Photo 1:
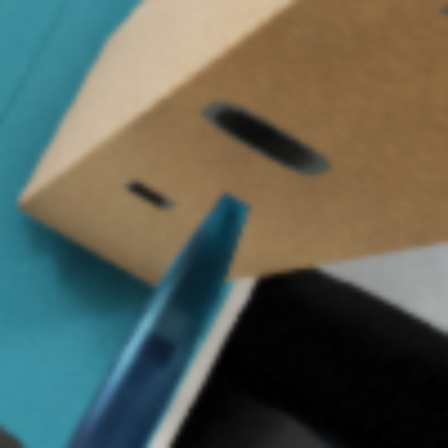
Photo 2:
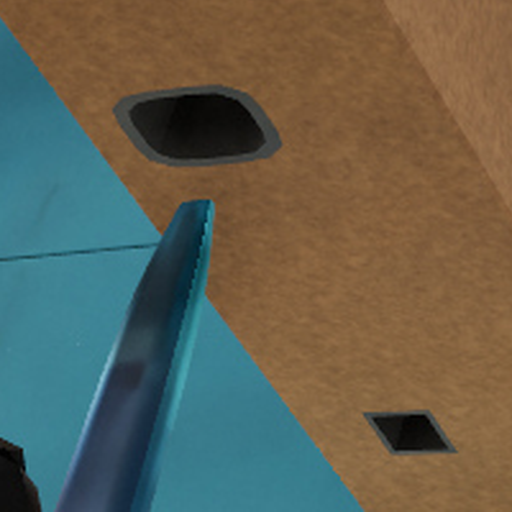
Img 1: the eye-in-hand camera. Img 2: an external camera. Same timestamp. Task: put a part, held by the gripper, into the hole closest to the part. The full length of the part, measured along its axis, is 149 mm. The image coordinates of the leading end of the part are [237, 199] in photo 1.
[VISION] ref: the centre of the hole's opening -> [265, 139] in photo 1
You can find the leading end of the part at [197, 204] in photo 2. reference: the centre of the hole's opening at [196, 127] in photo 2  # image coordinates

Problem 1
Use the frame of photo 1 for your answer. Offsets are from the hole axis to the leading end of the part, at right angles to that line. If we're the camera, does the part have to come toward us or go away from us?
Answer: toward us

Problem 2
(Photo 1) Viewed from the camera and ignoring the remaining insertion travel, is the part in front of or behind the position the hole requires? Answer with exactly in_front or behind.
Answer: behind

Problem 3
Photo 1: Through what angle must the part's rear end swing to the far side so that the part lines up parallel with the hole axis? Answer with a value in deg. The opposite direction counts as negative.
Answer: -1

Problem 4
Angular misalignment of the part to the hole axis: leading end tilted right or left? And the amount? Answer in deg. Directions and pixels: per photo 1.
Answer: 0 degrees
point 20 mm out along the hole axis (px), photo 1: [186, 287]
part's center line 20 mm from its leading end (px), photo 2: [141, 384]
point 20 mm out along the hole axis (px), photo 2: [137, 298]
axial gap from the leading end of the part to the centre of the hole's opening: 7.3 mm
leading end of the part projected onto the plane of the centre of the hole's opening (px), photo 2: [218, 144]
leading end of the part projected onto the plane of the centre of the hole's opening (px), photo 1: [264, 147]
